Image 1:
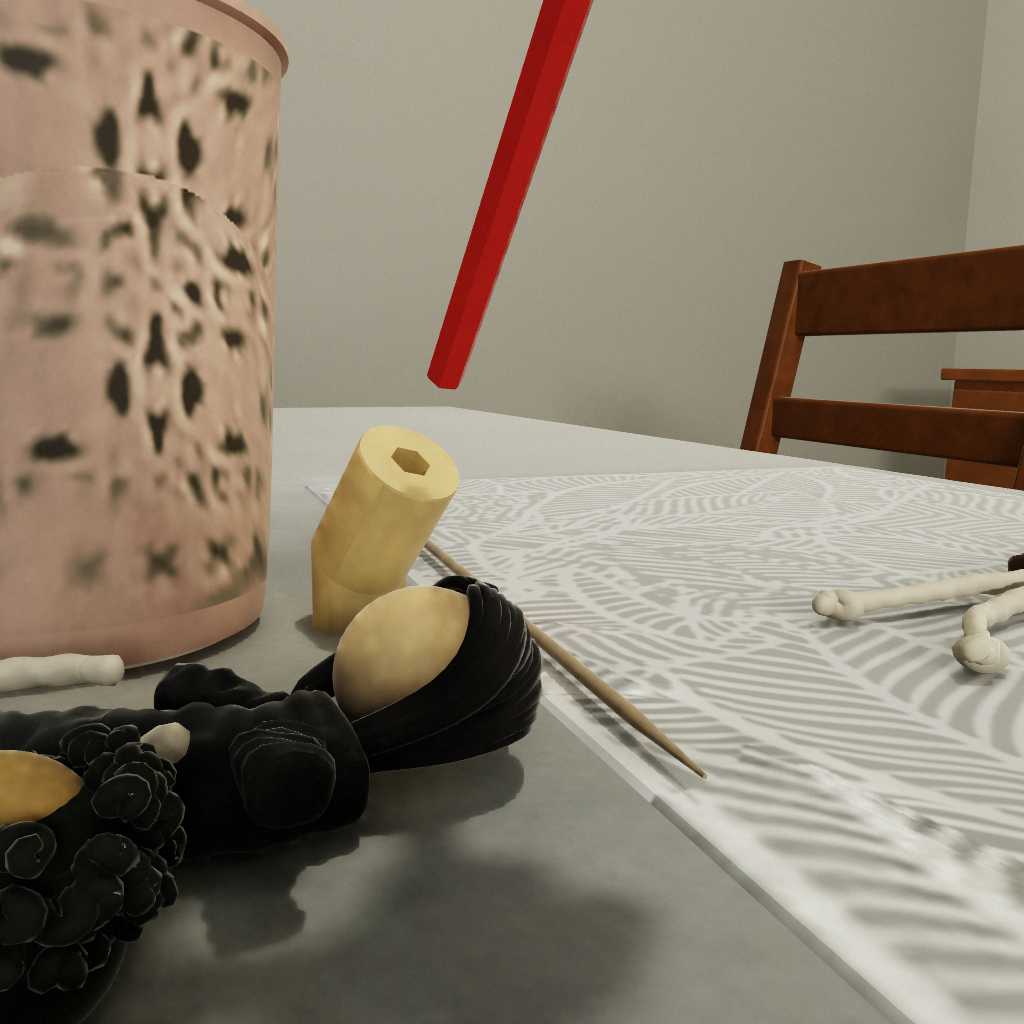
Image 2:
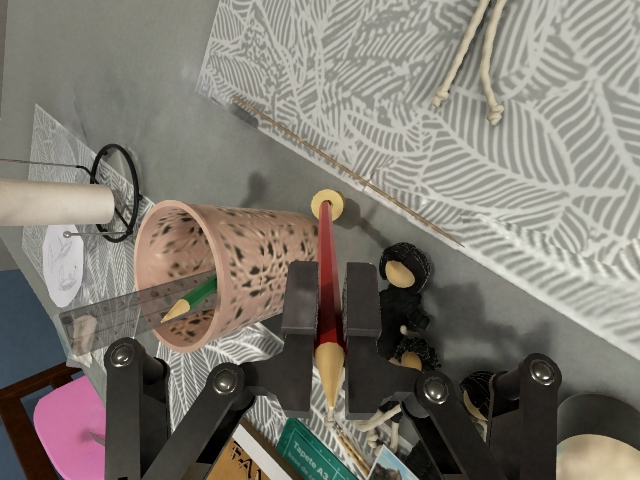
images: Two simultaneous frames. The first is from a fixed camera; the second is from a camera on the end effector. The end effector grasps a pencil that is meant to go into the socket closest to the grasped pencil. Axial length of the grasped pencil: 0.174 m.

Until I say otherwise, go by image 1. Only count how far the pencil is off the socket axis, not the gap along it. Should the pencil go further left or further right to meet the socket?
right
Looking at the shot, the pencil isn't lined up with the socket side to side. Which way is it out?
Left
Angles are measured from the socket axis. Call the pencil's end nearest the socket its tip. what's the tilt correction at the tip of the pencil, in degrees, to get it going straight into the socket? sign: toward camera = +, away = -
+7°
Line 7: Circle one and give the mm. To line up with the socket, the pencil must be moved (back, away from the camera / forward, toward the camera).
Forward, toward the camera, 1.7 mm
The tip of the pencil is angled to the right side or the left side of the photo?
It is angled to the right side.
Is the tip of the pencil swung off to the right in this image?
Yes.
